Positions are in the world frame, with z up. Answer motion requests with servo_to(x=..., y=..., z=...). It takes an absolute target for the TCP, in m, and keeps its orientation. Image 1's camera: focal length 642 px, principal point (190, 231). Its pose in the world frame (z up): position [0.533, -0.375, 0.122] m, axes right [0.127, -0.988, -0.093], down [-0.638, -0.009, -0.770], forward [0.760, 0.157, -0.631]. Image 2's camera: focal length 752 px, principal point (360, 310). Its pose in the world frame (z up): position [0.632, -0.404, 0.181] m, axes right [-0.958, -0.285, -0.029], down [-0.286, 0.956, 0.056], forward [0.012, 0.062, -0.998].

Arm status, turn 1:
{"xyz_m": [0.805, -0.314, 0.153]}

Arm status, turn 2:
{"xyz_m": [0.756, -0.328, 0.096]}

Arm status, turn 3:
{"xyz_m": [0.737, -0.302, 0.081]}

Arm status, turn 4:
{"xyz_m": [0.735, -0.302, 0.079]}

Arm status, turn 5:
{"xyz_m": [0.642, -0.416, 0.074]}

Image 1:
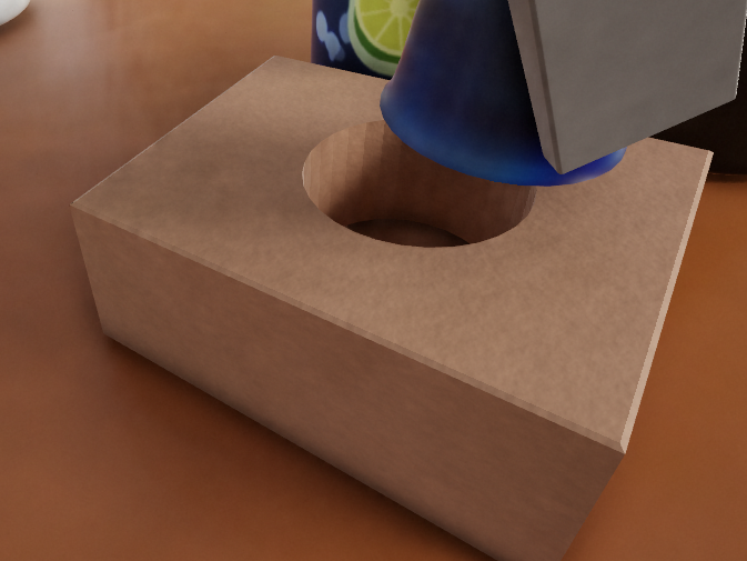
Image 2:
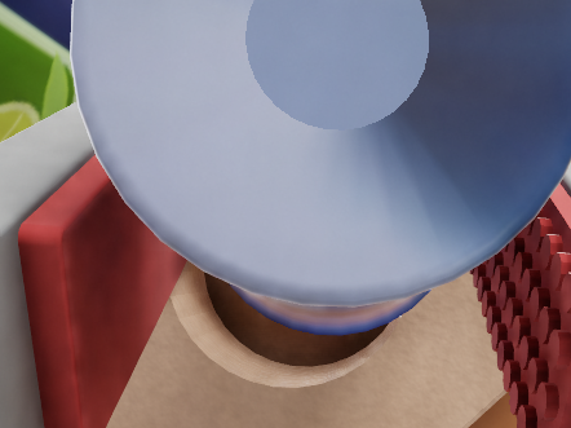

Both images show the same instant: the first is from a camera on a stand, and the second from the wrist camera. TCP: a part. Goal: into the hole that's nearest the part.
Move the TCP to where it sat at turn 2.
servo_to(x=0.756, y=-0.328, z=0.096)
